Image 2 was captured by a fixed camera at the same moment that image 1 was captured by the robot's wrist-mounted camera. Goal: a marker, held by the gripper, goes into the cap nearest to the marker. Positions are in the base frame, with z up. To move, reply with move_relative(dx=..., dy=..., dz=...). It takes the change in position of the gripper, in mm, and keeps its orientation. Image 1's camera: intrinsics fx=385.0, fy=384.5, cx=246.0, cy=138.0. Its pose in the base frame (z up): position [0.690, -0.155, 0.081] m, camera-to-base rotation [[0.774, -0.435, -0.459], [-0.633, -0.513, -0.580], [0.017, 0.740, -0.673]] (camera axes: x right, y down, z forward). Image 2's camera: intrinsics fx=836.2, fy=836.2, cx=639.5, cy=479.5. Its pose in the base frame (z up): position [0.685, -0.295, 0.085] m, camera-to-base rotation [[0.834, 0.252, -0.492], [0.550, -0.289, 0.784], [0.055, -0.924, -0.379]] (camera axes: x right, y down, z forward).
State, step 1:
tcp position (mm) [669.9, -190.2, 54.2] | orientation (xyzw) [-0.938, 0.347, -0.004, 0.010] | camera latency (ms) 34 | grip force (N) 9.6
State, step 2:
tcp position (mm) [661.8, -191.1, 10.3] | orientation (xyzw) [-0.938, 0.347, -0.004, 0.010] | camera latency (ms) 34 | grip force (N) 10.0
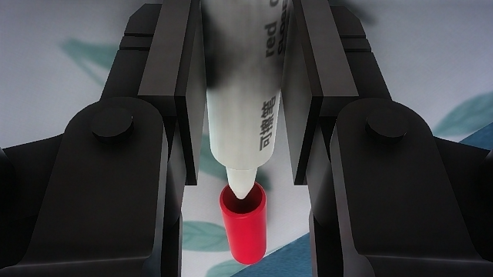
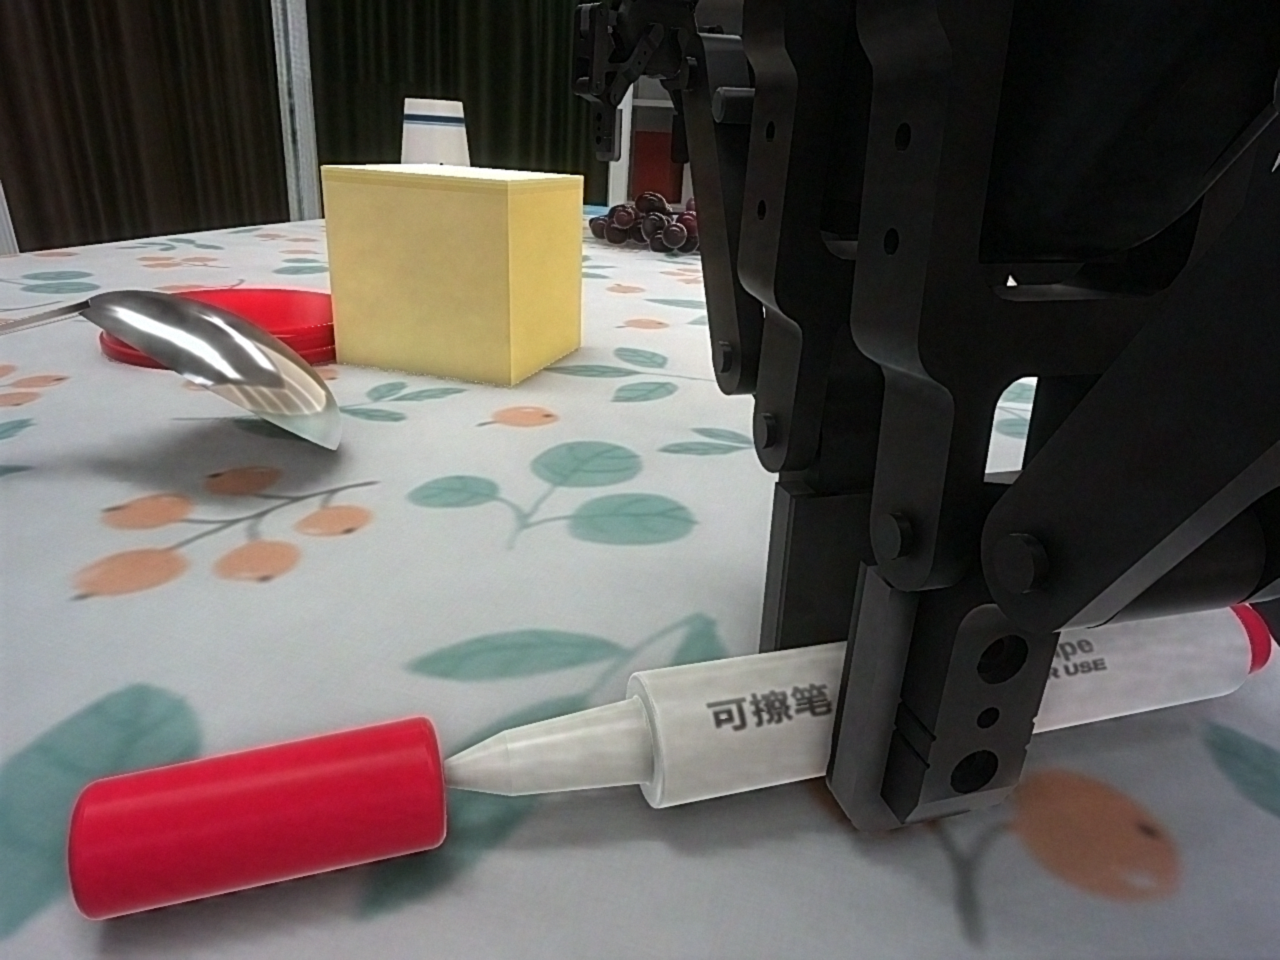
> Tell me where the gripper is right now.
[661.8, -191.1, 10.3]
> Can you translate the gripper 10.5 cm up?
move_relative(dx=0.0, dy=0.0, dz=105.0)
